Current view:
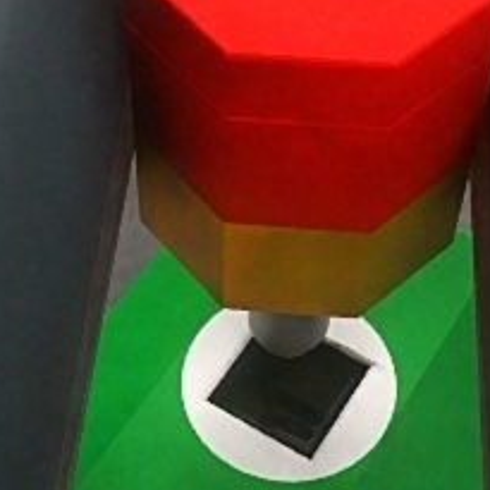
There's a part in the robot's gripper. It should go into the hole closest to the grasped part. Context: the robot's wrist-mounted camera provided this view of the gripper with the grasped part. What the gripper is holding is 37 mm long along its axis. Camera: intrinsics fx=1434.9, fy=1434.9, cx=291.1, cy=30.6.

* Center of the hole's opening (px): (289, 381)
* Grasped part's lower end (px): (287, 332)
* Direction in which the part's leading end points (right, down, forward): [-0.04, 0.64, 0.77]
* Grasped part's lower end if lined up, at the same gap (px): (290, 375)
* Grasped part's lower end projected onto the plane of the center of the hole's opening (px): (287, 338)
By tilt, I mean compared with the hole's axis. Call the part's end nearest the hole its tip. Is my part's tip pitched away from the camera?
Yes.
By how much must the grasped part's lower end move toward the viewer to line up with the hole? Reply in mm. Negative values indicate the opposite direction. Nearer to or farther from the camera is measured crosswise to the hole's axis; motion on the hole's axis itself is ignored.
3.0
